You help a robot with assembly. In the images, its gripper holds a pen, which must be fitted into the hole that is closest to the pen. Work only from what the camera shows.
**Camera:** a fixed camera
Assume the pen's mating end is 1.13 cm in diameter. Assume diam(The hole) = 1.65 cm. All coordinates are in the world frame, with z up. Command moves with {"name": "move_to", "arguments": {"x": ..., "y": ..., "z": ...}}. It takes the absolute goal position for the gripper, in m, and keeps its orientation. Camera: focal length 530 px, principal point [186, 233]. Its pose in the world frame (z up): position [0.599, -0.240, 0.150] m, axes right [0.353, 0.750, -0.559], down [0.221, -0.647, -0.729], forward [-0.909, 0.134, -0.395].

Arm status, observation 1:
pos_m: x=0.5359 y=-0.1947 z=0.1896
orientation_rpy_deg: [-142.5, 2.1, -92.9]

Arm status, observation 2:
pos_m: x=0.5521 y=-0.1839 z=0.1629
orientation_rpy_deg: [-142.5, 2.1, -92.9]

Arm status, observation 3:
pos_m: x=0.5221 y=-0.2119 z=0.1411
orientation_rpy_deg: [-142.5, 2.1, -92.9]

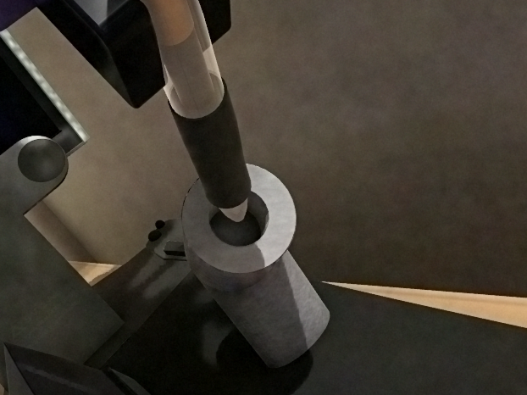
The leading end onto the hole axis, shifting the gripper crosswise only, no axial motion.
{"name": "move_to", "arguments": {"x": 0.5221, "y": -0.2114, "z": 0.1410}}
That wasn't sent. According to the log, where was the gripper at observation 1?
x=0.5359 y=-0.1947 z=0.1896
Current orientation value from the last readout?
[-142.5, 2.1, -92.9]
